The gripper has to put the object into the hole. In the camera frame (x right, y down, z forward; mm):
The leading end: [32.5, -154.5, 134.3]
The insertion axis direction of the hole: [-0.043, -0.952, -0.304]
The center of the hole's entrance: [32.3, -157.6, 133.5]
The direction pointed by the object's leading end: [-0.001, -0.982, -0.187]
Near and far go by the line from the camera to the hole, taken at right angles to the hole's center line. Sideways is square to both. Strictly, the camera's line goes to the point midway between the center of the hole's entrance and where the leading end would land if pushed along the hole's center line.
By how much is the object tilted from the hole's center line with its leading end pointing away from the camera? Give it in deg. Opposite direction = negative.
7
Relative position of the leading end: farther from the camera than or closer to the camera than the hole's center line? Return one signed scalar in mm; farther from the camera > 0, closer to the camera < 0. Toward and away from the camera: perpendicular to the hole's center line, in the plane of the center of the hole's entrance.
-0.1
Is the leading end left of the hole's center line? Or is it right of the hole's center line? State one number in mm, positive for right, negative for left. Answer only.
0.1
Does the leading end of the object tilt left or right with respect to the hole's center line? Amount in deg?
Right, 1 degree
